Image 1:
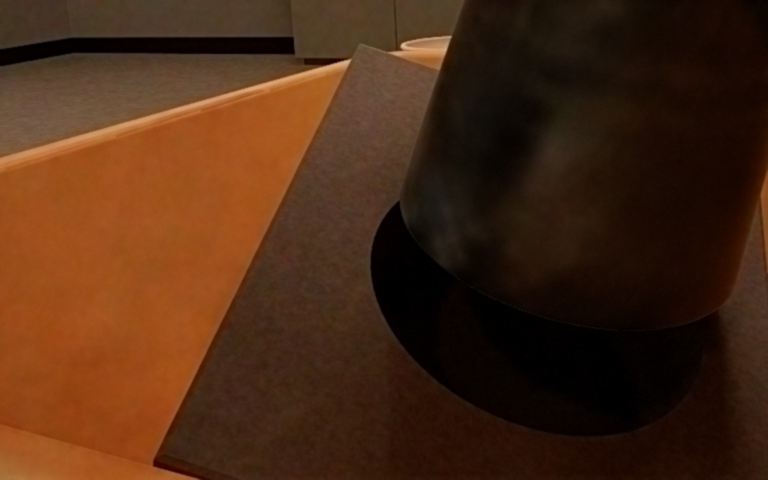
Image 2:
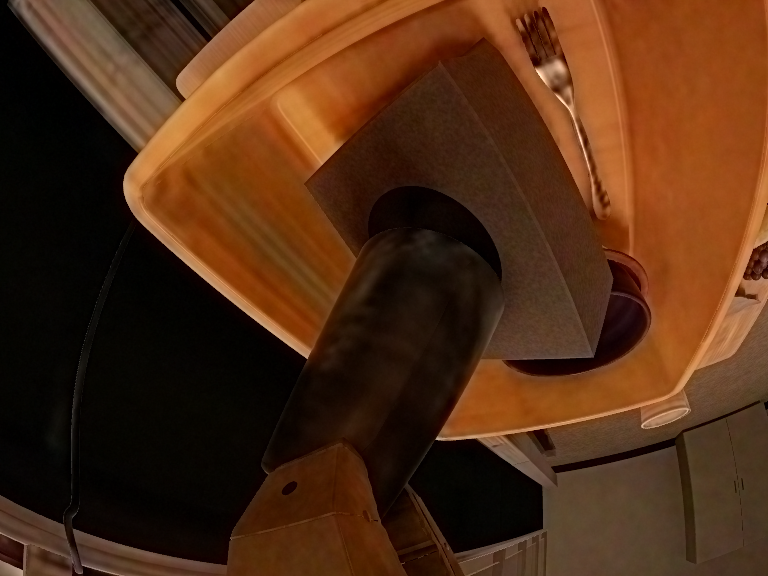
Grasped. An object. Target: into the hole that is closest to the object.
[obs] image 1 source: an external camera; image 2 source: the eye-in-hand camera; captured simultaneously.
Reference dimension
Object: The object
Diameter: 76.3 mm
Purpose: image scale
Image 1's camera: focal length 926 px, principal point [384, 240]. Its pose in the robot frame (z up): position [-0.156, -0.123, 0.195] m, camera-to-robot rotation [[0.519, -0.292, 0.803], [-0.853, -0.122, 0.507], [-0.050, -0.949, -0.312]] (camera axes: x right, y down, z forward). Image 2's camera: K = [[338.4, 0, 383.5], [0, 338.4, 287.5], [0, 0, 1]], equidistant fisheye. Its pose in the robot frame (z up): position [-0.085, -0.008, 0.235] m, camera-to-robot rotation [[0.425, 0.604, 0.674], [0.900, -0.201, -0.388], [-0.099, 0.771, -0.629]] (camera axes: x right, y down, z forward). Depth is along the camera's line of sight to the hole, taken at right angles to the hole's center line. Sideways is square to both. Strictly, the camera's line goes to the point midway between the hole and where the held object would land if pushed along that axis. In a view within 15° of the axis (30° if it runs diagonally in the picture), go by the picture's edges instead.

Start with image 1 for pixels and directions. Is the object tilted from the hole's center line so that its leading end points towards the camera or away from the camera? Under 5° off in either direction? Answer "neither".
Towards
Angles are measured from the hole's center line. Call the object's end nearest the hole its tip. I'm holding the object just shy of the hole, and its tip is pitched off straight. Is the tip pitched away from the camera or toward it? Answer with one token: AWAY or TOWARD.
TOWARD
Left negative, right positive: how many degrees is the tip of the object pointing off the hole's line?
9°
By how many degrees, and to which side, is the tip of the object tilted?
9° to the right
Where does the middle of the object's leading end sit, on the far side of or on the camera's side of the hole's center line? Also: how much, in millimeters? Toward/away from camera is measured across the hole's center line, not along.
11.6 mm to the far side
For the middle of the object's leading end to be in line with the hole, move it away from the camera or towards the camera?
Towards
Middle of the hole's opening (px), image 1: [538, 288]
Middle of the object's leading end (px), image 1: [565, 225]
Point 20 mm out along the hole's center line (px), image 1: [570, 227]
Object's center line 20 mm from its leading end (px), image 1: [589, 147]
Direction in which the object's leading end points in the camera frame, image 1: [-0.14, 0.82, 0.55]
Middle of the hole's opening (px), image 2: [428, 257]
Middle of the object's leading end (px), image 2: [428, 288]
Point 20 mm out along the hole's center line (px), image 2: [406, 280]
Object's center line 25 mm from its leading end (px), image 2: [408, 328]
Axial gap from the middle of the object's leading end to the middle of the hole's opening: 10.4 mm
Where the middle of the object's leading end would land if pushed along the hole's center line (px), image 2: [438, 276]
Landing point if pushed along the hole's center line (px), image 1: [550, 255]
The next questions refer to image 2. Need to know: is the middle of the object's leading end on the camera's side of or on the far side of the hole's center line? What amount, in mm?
5.7 mm to the far side
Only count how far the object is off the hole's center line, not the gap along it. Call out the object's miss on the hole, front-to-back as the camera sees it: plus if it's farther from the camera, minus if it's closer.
+5.7 mm
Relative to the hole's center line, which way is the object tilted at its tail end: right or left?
Right
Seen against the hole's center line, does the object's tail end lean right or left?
Right
